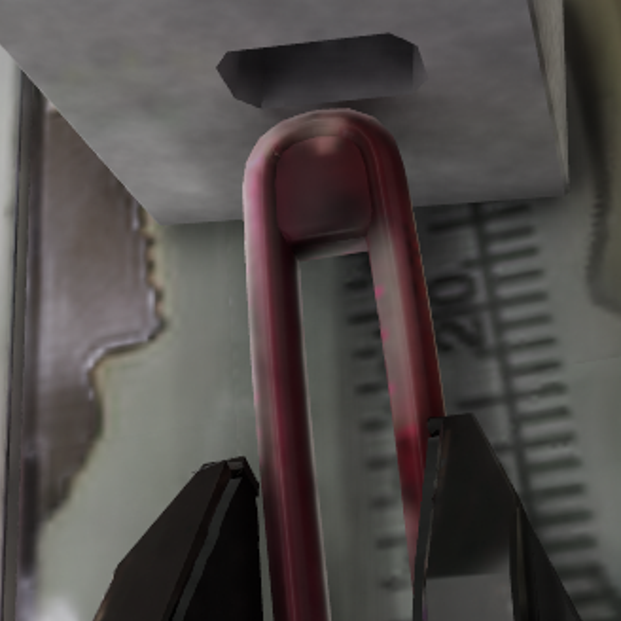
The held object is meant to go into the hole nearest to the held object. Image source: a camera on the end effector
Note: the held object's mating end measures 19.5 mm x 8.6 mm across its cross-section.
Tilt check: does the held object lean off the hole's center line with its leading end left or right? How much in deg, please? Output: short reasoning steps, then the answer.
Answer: Leading end at (319, 118)
50 mm back along its center line: (363, 551)
If it were straight, that would be at (291, 547)
The difference has a component of 72.7 px right
At about 9.82 px/mm, that's 72.7 / 9.82 = 7.4 mm
Its rear end leans asin(7.4 / 50) = 9° that way, so its leading end points left
Answer: Left, 9°
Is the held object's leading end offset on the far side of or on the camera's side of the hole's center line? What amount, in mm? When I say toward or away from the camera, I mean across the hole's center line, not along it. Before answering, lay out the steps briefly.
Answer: Leading end at (319, 118), hole at (321, 73)
Gap along the axis ≈ 2.3 mm
Pushed straight in, it lands at (320, 102)
Its miss has a component of 29.2 px away from the camera
Scale that way ≈ 4.62 px/mm
Offset = 29.2 / 4.62 = 6.3 mm
Answer: Far side, 6.3 mm
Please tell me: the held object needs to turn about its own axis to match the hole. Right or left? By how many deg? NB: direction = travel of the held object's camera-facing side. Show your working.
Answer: Across its leading end, its midline runs from (272, 126) to (366, 111)
Matched to the hole, that would run from (274, 128) to (365, 109)
So it's rolled about 5° right
Answer: Left, 5°
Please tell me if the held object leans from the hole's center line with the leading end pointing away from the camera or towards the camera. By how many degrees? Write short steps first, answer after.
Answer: If it were straight, the held object would be seen about 59° from end-on
It's seen about 63° from end-on
Its rear end leans 63 - 59 = 4° away from the camera, so its leading end points towards the camera
Answer: Towards, 4°
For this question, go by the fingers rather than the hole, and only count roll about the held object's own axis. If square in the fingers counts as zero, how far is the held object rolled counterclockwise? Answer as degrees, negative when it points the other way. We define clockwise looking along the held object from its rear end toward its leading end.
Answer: -6
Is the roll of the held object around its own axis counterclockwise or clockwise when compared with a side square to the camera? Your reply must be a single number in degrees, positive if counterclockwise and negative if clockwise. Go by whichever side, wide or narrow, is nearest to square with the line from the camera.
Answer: +7
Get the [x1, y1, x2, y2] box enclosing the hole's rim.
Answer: [215, 33, 428, 108]
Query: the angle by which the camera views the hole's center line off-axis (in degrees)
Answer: 57°
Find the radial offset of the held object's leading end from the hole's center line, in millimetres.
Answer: 6.3 mm
